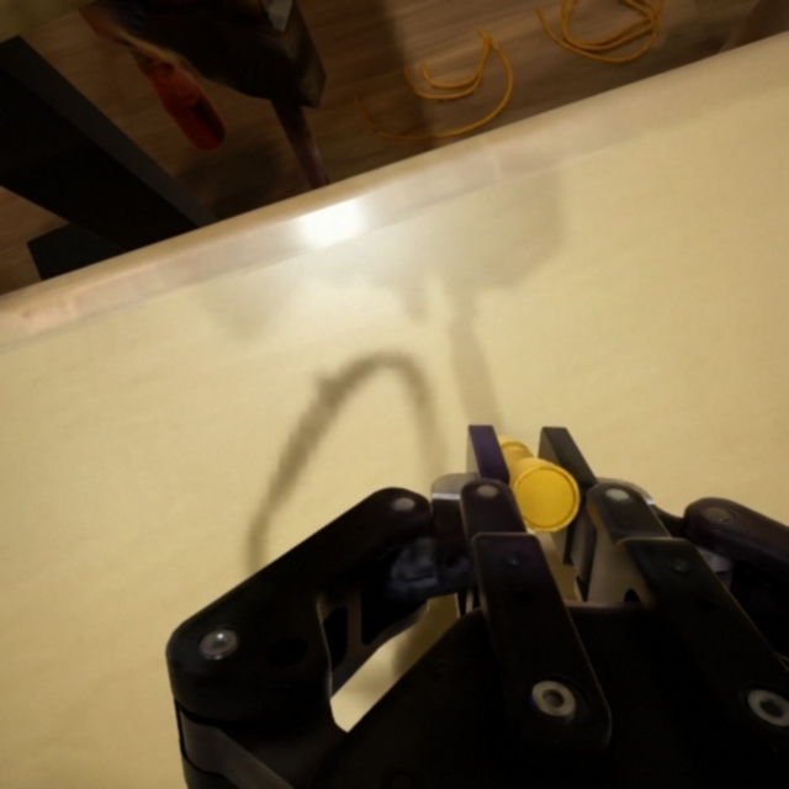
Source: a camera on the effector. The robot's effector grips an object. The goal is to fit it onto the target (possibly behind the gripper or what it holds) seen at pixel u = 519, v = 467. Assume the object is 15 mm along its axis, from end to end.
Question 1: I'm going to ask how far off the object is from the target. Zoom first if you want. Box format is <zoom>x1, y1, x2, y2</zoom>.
<zoom>430, 430, 590, 590</zoom>
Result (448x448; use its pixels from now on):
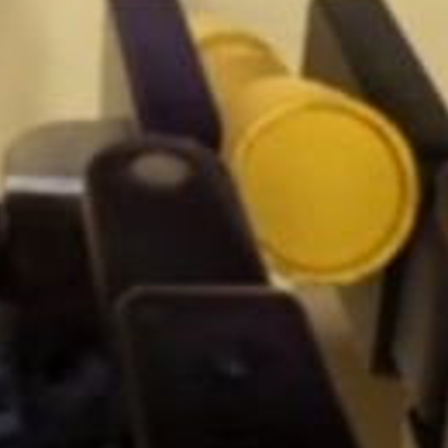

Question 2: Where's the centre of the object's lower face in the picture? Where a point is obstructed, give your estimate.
(283, 162)

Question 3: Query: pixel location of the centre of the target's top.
(250, 103)

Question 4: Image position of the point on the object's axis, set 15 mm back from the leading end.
(322, 190)

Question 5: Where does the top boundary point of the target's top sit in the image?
(249, 52)

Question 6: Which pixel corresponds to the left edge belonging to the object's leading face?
(197, 161)

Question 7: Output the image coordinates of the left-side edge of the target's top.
(198, 103)

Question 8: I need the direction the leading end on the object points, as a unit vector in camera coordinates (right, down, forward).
[0.04, 0.02, 1.00]

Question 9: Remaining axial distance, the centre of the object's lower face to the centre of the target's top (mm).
Hard to tell from nearly end-on: about 25 to 45 mm. A look from the side would help.

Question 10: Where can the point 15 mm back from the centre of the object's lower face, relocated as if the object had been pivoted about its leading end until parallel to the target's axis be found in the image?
(323, 190)

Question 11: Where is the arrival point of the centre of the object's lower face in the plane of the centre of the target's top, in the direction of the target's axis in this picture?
(211, 109)

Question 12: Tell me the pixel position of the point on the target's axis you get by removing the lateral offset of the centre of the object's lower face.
(333, 155)

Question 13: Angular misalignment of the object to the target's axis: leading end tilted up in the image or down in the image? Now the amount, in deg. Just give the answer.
0°
